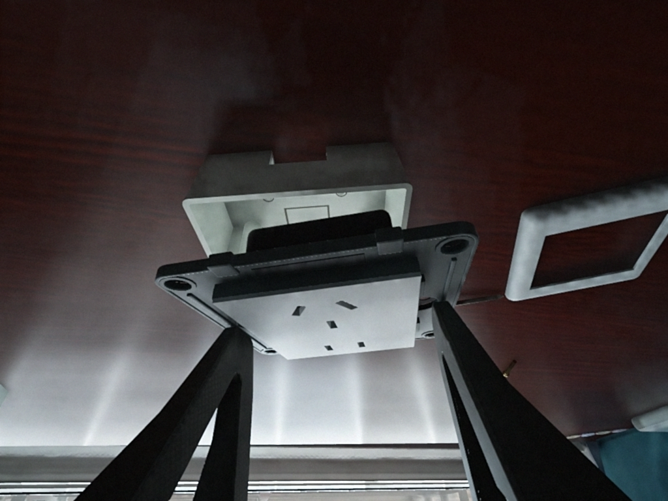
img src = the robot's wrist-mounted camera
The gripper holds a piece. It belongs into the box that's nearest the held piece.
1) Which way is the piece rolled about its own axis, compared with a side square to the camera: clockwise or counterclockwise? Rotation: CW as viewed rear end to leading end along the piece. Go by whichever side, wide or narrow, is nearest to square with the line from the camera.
Counterclockwise
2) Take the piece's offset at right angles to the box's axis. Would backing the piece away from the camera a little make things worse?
No
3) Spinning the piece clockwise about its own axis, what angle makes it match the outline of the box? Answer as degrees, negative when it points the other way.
8
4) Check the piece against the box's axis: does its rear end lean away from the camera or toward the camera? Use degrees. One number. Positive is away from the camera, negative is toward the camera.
12
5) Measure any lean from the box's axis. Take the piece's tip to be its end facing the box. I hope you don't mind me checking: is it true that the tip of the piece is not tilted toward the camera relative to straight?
No
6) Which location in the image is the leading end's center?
(331, 257)
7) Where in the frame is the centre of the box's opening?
(308, 267)
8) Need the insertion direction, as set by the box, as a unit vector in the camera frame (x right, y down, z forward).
[-0.06, -0.72, 0.69]
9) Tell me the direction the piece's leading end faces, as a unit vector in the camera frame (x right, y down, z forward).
[-0.05, -0.85, 0.53]
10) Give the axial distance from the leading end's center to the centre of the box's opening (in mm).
17.8
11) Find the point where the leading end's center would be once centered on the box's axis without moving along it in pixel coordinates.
(309, 298)
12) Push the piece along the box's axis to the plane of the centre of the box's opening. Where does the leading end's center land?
(329, 226)
